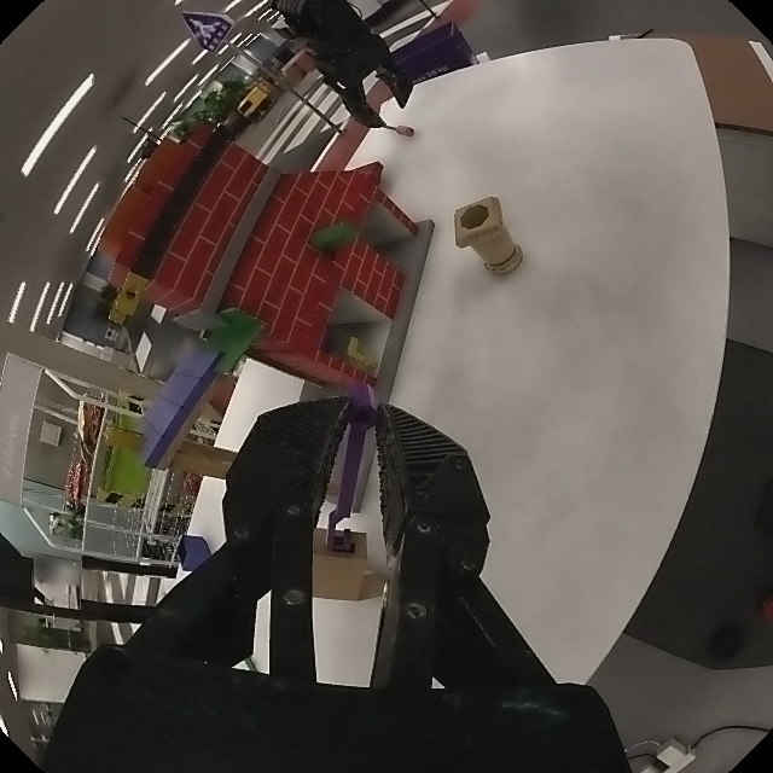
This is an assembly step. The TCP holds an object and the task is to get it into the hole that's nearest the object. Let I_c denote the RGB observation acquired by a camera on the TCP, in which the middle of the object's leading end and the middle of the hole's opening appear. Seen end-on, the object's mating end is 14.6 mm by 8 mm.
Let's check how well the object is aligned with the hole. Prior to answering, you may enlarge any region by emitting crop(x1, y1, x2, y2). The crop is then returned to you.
crop(280, 470, 410, 600)
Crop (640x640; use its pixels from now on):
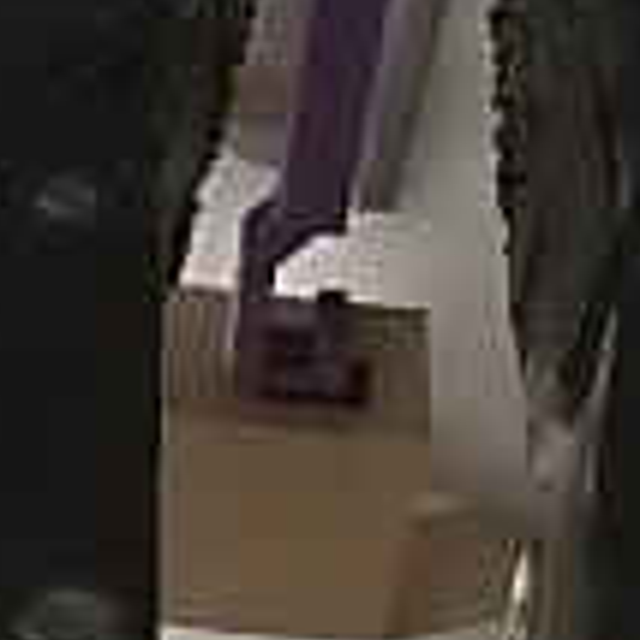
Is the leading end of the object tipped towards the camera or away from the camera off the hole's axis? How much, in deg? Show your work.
Leading end at (283, 367)
50 mm back along its center line: (329, 92)
If it were straight, that would be at (326, 84)
The difference has a component of 7.2 px towards the camera
At about 5.68 px/mm, that's 7.2 / 5.68 = 1.3 mm
Its back end leans asin(1.3 / 50) = 1° that way, so its leading end points away from the camera
Final answer: Away, 1°
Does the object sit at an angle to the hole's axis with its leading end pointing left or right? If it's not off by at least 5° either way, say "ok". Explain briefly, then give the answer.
Leading end at (283, 367)
50 mm back along its center line: (329, 92)
If it were straight, that would be at (326, 84)
The difference has a component of 4.7 px right
At about 9.0 px/mm, that's 4.7 / 9.0 = 0.5 mm
Its back end leans asin(0.5 / 50) = 1° that way, so its leading end points left
Final answer: ok
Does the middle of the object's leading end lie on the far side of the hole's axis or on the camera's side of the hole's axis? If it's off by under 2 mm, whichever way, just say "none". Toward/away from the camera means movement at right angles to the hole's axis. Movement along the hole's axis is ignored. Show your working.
Leading end at (283, 367), hole at (316, 380)
Gap along the axis ≈ 14.0 mm
Pushed straight in, it lands at (273, 431)
Its miss has a component of 57.3 px towards the camera
Scale that way ≈ 5.43 px/mm
Offset = 57.3 / 5.43 = 10.6 mm
Final answer: Camera's side
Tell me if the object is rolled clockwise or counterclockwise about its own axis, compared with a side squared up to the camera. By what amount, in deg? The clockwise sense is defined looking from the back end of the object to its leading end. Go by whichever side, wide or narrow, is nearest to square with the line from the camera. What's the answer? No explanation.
Counterclockwise, 9°
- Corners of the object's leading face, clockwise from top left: (226, 341), (337, 347), (341, 393), (226, 387)
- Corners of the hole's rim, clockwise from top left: (260, 350), (373, 361), (373, 410), (257, 399)
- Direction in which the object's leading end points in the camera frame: [-0.19, 0.89, 0.41]
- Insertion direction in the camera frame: [-0.18, 0.90, 0.39]
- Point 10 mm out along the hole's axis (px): (323, 334)
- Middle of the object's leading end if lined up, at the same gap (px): (326, 316)
